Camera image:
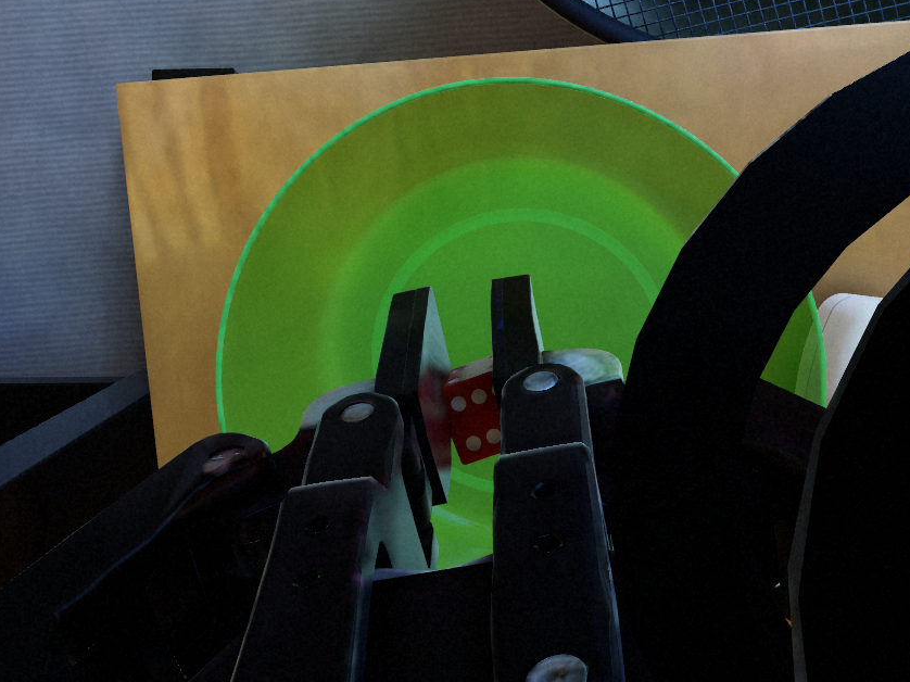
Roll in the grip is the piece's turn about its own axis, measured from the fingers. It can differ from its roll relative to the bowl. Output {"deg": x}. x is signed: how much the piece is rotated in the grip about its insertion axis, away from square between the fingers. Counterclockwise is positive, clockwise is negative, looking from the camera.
{"deg": 10}
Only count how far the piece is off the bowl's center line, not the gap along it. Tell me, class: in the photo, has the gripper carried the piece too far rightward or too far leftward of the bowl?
It has carried it too far leftward.
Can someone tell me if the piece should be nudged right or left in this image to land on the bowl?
It should be nudged right.
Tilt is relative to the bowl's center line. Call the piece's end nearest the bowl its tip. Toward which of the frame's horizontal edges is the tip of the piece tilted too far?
Toward the top edge
